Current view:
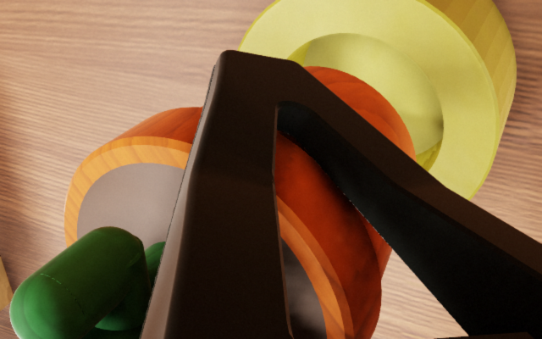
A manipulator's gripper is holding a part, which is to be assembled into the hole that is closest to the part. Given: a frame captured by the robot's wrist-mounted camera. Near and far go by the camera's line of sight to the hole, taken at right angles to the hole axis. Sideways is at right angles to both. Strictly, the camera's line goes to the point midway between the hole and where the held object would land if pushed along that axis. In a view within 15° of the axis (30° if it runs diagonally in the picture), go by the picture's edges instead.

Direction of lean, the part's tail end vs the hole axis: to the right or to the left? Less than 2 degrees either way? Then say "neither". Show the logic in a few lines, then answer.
Leading end at (326, 154)
20 mm back along its center line: (287, 194)
If it were straight, that would be at (292, 198)
The difference has a component of 5.8 px to the left
At about 4.72 px/mm, that's 5.8 / 4.72 = 1.2 mm
Its tail end leans asin(1.2 / 20) = 3° that way, so its leading end points to the right
Final answer: Left
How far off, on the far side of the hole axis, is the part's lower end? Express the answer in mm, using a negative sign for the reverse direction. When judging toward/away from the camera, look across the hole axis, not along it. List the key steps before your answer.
Leading end at (326, 154), hole at (352, 120)
Gap along the axis ≈ 30.0 mm
Pushed straight in, it lands at (365, 104)
Its miss has a component of 20.8 px nearer to the camera
Scale that way ≈ 3.15 px/mm
Offset = 20.8 / 3.15 = 6.6 mm
Final answer: -6.6
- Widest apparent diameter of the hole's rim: 181 px
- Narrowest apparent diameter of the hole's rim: 155 px
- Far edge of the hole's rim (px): (308, 176)
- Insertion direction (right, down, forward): [0.42, -0.48, 0.77]
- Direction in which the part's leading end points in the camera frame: [0.47, -0.44, 0.76]
